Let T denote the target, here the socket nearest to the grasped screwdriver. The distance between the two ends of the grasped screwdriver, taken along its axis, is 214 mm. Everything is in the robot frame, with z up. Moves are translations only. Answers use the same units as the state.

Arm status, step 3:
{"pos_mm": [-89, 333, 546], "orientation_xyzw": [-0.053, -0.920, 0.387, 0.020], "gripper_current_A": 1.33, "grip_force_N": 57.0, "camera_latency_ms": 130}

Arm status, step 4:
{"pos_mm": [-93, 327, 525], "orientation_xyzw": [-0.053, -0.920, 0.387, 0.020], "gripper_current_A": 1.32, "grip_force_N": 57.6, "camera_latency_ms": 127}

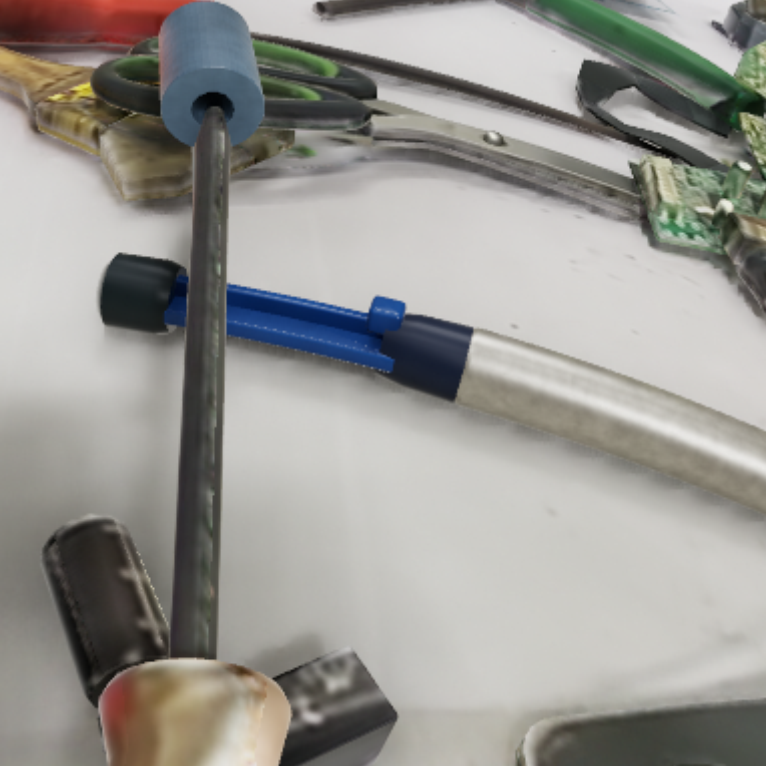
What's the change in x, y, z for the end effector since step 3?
[-4, -6, -21]

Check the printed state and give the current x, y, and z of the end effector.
[-93, 327, 525]

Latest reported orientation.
[-0.053, -0.920, 0.387, 0.020]
